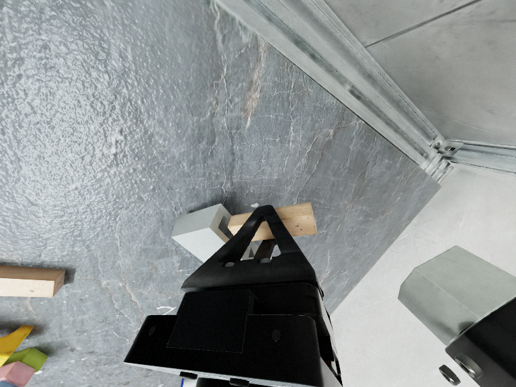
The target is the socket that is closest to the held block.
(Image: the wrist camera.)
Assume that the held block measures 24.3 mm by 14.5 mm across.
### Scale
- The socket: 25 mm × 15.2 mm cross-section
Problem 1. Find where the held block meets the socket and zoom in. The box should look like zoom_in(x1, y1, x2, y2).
zoom_in(190, 150, 340, 300)
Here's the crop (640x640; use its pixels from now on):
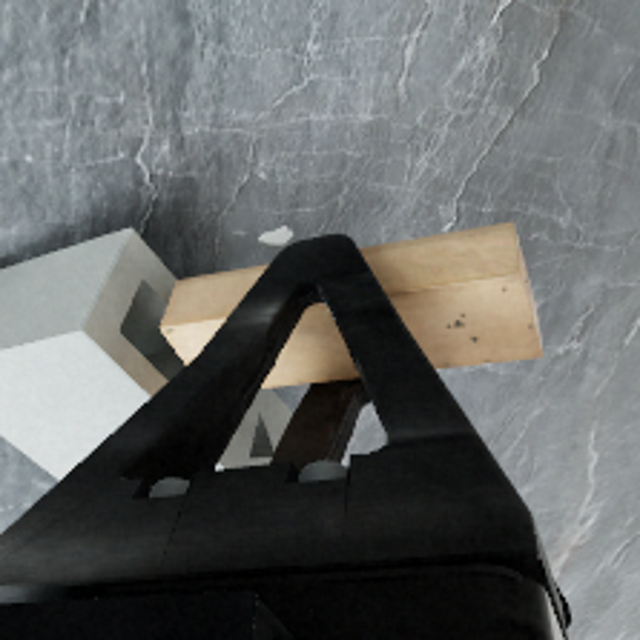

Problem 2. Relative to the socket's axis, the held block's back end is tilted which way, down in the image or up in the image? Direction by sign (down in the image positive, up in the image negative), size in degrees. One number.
4

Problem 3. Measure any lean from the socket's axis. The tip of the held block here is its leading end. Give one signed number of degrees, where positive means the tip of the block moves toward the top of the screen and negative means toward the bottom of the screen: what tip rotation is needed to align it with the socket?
-4

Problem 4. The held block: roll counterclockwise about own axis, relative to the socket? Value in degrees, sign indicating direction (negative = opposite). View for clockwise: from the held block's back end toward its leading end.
0

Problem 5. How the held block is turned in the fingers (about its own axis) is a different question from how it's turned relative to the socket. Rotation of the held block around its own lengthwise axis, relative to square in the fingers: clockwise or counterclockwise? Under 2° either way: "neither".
neither

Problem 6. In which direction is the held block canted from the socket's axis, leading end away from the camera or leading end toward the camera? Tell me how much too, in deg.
toward, 6°

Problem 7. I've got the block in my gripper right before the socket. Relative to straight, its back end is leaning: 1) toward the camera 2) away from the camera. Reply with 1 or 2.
2

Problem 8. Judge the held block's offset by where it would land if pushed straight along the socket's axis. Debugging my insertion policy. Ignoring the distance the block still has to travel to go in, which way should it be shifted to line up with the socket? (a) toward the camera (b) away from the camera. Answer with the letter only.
a

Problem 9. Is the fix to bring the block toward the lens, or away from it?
Toward the lens, 6 mm.

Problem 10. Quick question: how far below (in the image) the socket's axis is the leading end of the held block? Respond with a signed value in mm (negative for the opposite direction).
1
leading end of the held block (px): (191, 337)
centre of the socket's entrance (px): (164, 338)
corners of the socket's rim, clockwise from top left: (142, 277), (203, 344), (185, 398), (118, 331)
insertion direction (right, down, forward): [-0.86, 0.28, 0.43]
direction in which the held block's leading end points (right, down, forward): [-0.92, 0.20, 0.34]
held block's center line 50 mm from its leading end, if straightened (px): (391, 292)
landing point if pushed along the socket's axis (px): (181, 340)
